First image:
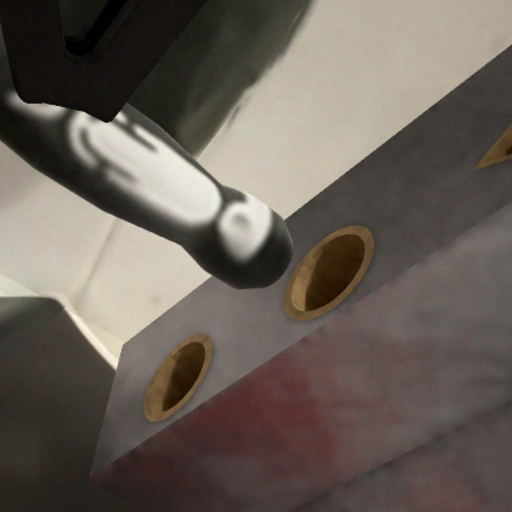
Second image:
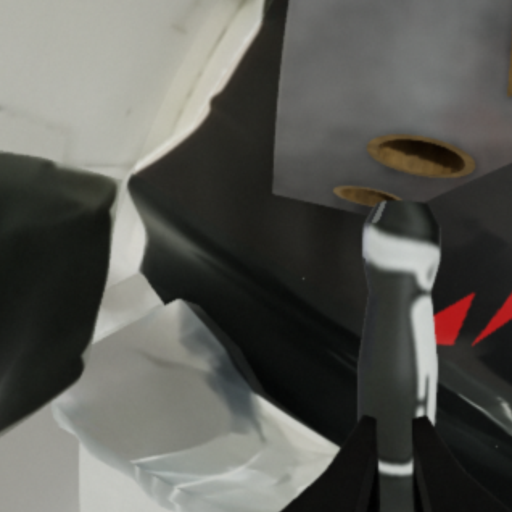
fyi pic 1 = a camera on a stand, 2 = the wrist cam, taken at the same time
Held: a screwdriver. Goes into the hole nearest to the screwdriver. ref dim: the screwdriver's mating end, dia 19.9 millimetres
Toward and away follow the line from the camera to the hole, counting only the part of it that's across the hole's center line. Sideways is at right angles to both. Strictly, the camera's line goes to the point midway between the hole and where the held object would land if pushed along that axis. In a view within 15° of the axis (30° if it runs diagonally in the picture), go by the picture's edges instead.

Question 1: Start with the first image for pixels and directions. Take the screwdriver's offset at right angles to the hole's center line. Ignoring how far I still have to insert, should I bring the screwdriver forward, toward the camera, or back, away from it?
I should bring it forward.

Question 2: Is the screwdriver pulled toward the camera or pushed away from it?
pushed

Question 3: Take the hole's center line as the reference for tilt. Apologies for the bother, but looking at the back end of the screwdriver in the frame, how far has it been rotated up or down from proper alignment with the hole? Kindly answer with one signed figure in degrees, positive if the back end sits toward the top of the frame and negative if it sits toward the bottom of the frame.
-5°

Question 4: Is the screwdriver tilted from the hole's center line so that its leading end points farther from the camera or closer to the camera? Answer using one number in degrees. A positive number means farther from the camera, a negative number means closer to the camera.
8

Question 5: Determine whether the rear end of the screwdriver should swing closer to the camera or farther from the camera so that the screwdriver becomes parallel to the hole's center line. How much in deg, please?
8 degrees farther
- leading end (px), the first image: (271, 261)
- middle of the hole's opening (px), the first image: (326, 272)
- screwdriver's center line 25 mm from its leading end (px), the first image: (190, 207)
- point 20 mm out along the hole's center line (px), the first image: (267, 219)
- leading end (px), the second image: (402, 205)
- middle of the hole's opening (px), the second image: (420, 158)
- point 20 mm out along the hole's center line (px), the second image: (405, 236)
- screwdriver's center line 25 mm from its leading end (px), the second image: (399, 302)
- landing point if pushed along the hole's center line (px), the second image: (410, 165)
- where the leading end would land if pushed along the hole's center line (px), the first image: (302, 288)
